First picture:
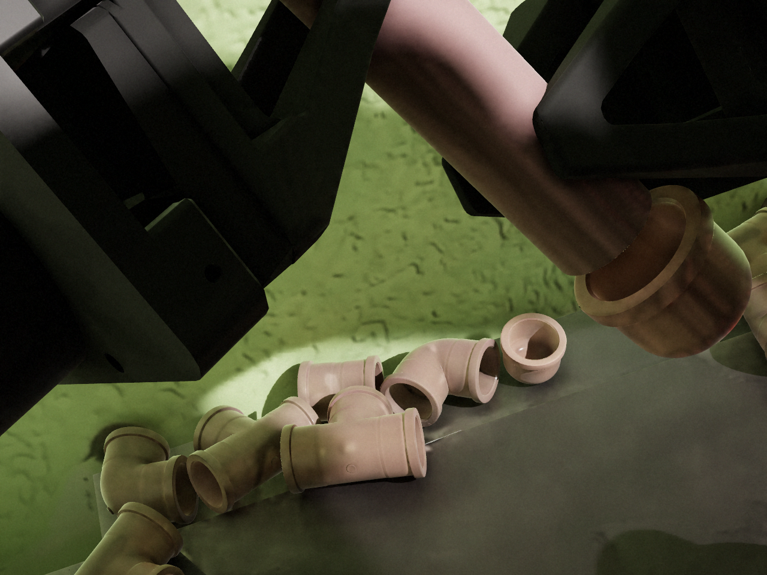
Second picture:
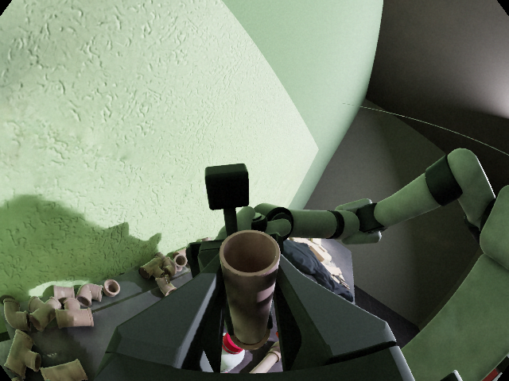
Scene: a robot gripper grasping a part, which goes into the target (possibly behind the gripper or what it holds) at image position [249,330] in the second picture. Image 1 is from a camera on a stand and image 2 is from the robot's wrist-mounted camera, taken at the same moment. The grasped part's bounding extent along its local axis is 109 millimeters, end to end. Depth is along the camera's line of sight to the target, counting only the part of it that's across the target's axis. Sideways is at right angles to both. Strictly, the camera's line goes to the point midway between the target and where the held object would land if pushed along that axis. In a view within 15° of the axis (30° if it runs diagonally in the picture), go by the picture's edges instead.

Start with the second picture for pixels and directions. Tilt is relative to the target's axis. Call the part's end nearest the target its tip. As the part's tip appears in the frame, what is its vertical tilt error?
Tip tilted down
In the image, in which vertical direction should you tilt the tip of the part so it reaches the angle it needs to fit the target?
Up
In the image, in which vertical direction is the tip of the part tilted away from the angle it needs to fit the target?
Down
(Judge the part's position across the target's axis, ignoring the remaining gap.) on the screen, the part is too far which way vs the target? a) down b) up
a
